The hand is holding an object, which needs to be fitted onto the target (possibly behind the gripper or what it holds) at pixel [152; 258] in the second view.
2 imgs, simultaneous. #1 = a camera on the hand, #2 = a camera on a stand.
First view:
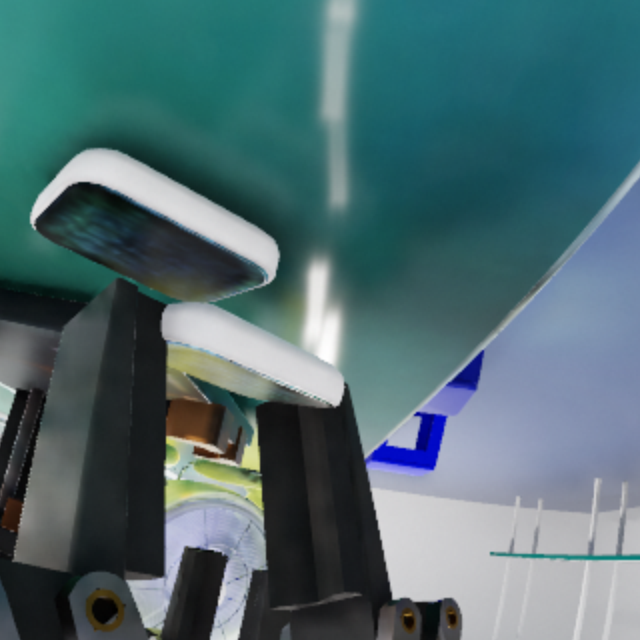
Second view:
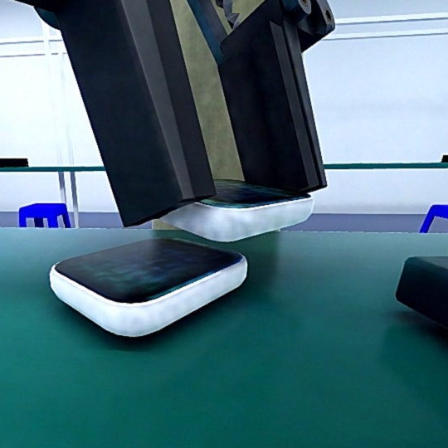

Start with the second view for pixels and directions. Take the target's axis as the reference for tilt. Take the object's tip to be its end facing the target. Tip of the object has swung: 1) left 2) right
1
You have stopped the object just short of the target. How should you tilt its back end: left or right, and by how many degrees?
Left, 5°
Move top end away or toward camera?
away
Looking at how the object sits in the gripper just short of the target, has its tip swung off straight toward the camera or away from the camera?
Its tip has swung 4° away from the camera.
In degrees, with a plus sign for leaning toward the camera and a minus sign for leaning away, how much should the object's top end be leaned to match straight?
-4°
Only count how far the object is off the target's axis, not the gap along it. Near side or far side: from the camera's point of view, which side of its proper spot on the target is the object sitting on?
Far side
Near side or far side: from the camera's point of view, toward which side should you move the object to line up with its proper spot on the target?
Near side
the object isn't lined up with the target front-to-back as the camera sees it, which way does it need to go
forward, toward the camera
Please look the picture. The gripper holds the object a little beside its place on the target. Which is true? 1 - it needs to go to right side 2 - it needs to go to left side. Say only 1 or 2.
2
